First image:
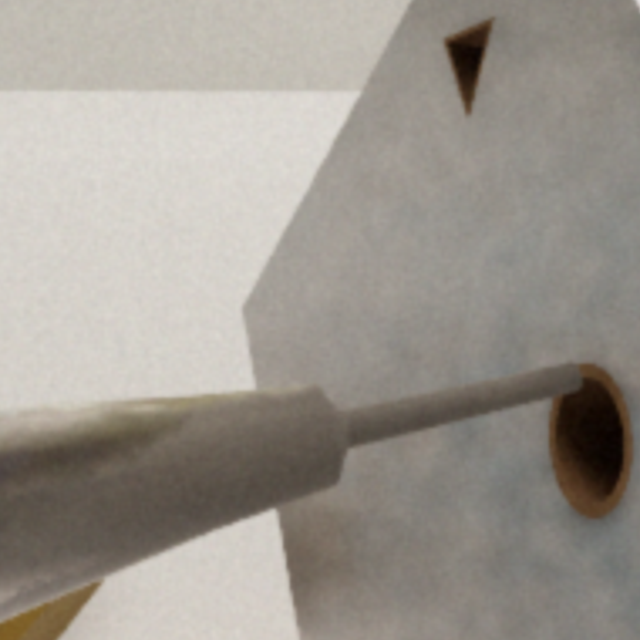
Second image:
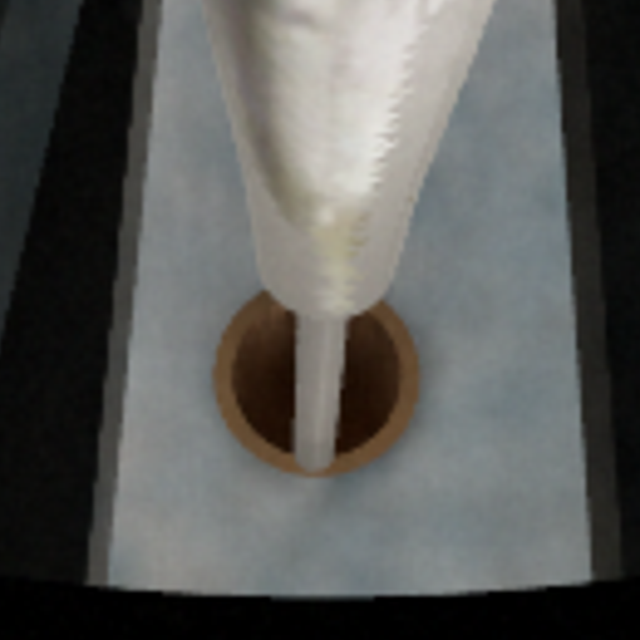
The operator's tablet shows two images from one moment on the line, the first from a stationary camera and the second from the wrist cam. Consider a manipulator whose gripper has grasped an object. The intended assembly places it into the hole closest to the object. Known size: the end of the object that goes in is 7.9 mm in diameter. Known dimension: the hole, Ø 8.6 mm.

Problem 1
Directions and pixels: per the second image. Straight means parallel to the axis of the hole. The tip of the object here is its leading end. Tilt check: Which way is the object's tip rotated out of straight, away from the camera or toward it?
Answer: The tip is rotated 11° toward the camera.
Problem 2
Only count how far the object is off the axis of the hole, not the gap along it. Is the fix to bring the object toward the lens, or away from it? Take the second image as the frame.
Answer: Away from the lens, 5 mm.
